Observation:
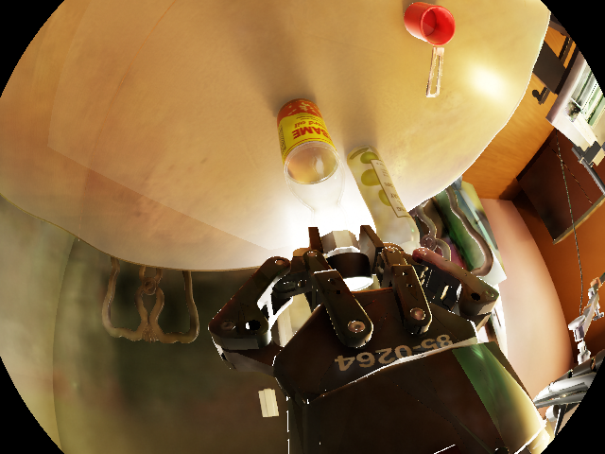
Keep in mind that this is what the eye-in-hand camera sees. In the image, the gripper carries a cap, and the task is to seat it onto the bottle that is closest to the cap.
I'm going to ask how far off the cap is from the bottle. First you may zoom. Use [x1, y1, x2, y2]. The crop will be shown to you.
[300, 210, 400, 310]
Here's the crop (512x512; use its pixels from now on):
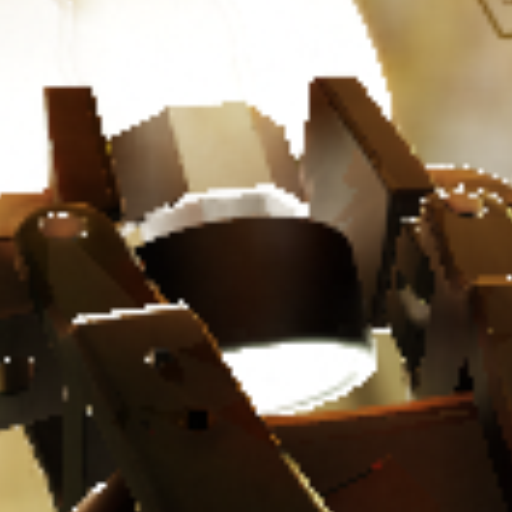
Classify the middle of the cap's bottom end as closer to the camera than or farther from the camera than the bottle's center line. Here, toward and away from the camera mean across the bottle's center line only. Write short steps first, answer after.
Leading end at (224, 270), bottle at (207, 237)
Gap along the axis ≈ 7.9 mm
Pushed straight on, it lands at (210, 218)
Its miss has a component of 17.3 px closer to the camera
Scale that way ≈ 2.89 px/mm
Offset = 17.3 / 2.89 = 6.0 mm
=> Closer
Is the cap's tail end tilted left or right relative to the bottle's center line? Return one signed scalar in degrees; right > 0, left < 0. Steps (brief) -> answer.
Leading end at (224, 270)
10 mm back along its center line: (235, 340)
If it were straight, that would be at (242, 338)
The difference has a component of 6.8 px left
At about 7.63 px/mm, that's 6.8 / 7.63 = 0.9 mm
Its tail end leans asin(0.9 / 10) = 5° that way, so its leading end points right
=> -5
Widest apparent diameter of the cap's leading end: 259 px
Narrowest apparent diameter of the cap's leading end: 99 px
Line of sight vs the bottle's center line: 67°
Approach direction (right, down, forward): [-0.16, -0.82, 0.54]
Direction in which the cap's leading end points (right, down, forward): [-0.07, -0.84, 0.54]
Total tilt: 5°
